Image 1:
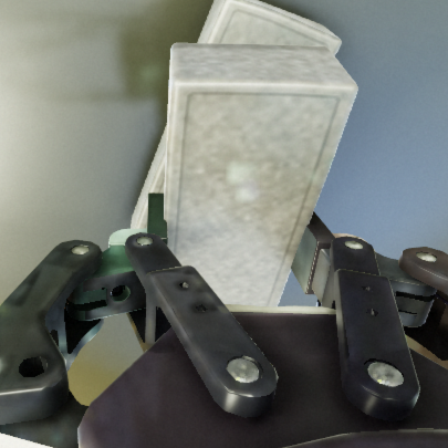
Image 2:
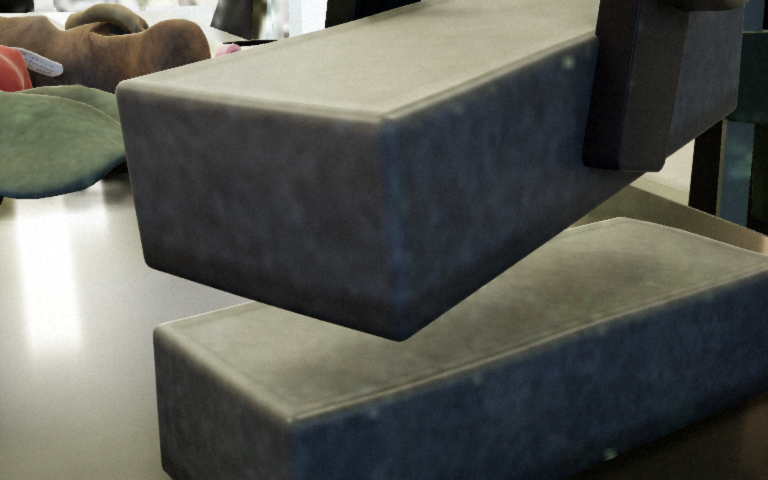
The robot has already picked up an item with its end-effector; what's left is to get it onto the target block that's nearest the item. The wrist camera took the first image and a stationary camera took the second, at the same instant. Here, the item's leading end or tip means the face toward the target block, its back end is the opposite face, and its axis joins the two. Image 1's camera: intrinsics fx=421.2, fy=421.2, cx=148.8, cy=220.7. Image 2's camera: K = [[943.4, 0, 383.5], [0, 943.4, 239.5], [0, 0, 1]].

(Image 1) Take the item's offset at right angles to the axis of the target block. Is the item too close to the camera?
No.

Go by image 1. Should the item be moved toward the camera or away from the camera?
toward the camera

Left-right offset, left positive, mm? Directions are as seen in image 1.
1.2 mm

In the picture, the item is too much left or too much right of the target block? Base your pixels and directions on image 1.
Too much left

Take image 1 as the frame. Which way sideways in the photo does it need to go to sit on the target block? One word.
right

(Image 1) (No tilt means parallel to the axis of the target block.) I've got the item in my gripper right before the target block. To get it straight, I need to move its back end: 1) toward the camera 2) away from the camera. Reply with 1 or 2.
1

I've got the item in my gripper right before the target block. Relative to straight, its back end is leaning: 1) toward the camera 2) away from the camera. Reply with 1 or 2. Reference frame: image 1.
2

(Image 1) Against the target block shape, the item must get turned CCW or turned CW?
CW

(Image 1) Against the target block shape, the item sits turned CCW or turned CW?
CCW

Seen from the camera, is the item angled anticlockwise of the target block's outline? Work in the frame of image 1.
Yes
